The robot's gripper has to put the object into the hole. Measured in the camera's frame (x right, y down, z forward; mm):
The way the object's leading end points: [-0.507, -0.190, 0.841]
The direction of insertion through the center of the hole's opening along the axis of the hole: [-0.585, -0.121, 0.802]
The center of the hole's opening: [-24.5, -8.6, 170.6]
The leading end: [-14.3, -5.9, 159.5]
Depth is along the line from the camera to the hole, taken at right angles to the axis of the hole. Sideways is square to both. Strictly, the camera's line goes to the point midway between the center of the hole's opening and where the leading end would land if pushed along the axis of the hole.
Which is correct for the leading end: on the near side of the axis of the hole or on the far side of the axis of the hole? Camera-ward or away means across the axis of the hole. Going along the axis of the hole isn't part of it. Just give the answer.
Far side
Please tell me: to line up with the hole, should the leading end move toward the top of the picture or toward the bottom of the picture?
Up
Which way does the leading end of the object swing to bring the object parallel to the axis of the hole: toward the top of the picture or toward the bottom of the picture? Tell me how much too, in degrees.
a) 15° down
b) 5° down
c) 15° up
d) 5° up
b
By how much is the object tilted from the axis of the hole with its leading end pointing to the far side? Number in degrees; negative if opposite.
4
